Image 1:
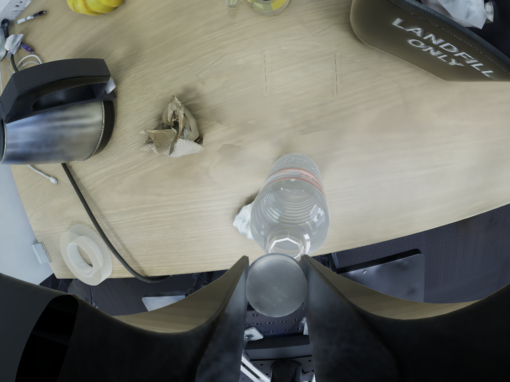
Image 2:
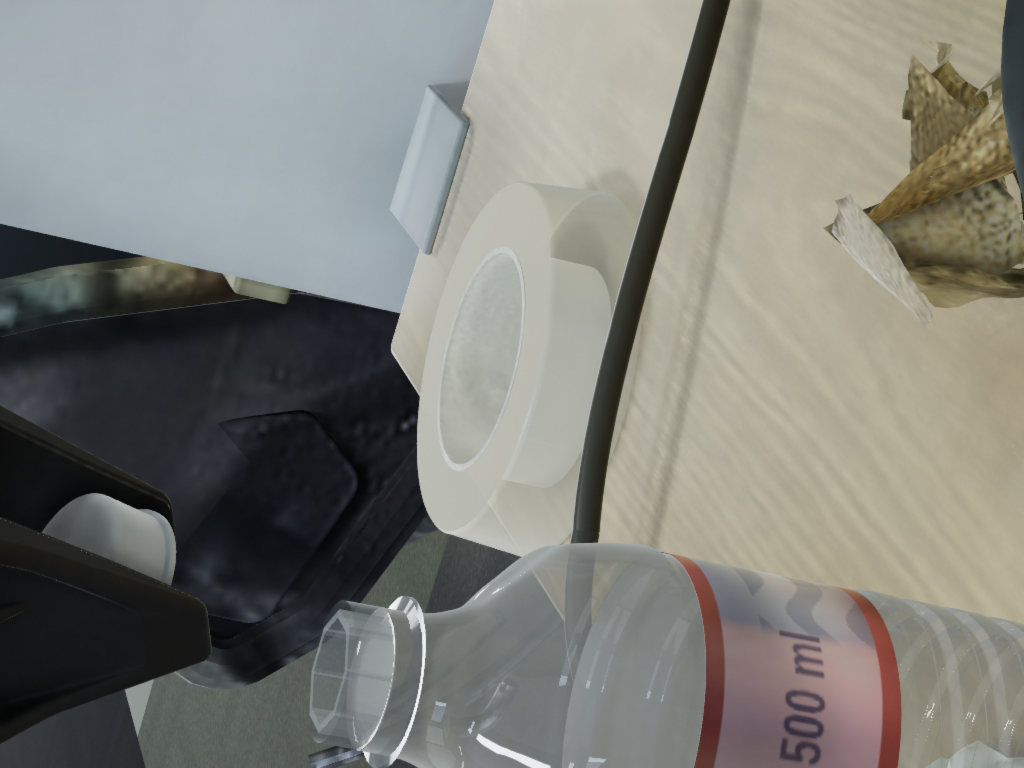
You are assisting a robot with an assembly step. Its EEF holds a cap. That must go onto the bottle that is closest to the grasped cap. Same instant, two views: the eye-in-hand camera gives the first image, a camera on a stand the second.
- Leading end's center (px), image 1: (275, 282)
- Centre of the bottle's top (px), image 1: (285, 253)
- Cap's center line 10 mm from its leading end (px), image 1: (276, 288)
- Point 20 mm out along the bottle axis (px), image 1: (283, 272)
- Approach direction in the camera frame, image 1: [0.18, -0.30, 0.94]
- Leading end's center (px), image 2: (122, 590)
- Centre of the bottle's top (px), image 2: (329, 671)
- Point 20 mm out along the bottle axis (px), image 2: (219, 651)
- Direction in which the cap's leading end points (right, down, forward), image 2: [0.70, 0.41, 0.59]
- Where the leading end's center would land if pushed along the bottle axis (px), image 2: (341, 629)
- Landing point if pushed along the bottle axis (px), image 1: (282, 242)

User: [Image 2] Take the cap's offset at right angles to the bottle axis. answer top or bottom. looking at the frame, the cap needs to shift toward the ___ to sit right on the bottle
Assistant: bottom

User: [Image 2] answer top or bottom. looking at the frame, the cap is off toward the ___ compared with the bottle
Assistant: top

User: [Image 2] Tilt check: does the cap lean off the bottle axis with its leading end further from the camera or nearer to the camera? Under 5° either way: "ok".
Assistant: Further

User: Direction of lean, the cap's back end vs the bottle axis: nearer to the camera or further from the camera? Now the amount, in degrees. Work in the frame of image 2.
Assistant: Nearer, 20°

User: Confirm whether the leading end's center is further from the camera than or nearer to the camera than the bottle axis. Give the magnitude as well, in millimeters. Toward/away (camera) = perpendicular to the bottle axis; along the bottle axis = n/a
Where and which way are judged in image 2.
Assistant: Nearer, 2.9 mm

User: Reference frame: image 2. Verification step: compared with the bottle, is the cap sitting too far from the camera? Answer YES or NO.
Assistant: NO

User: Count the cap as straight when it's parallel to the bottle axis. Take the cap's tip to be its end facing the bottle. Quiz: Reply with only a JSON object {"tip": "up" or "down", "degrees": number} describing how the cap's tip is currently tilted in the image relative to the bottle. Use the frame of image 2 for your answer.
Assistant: {"tip": "down", "degrees": 12}

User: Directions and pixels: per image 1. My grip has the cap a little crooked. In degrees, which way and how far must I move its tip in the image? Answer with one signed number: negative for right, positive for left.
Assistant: -6°
